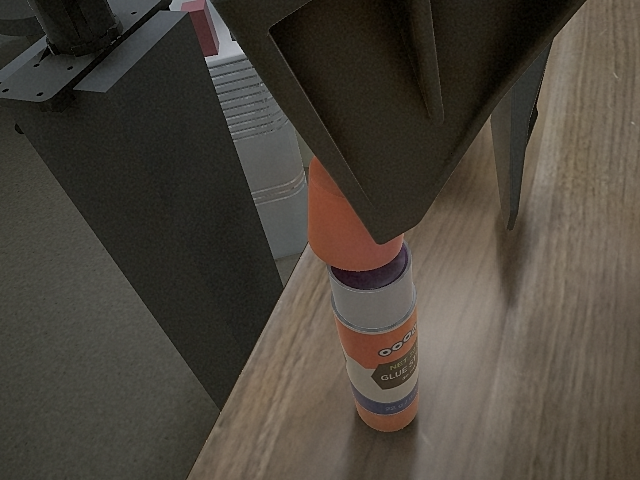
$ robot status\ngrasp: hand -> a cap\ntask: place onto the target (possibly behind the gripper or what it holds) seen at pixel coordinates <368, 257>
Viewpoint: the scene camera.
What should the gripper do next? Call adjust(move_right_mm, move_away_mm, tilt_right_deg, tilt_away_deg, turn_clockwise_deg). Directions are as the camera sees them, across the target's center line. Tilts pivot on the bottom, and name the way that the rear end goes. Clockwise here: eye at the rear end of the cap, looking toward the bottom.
adjust(2.9, -4.4, -9, -3, 0)
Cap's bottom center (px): (355, 236)
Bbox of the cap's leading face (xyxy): [307, 204, 402, 271]
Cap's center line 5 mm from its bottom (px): (356, 223)
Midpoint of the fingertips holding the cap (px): (376, 193)
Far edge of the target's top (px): (363, 226)
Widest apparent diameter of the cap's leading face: 95 px
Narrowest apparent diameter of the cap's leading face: 66 px
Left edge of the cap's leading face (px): (307, 237)
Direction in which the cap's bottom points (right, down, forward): [-0.01, 0.71, 0.71]
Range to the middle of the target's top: 15.1 cm
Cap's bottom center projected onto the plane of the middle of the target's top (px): (356, 247)
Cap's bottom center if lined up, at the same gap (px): (366, 246)
